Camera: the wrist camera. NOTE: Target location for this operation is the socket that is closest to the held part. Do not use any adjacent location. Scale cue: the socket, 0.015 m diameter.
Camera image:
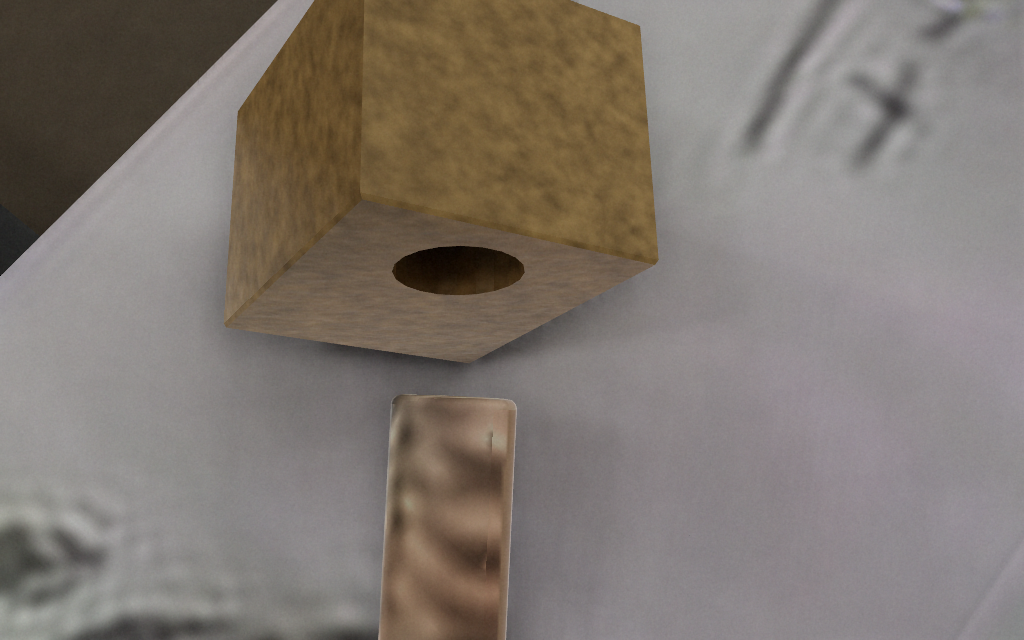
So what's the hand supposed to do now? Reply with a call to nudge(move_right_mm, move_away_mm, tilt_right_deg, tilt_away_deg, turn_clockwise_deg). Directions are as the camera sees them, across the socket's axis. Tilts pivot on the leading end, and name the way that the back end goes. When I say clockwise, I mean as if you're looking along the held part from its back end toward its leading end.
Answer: nudge(0.6, 0.3, 4, -16, 0)
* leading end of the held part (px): [454, 396]
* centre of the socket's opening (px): [458, 272]
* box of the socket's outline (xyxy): [392, 246, 524, 294]
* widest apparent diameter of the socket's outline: 131 px
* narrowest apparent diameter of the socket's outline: 49 px
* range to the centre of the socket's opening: 12.0 cm
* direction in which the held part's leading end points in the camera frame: [0.05, -1.00, 0.06]
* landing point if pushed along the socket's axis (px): [453, 271]
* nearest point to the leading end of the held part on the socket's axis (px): [460, 397]
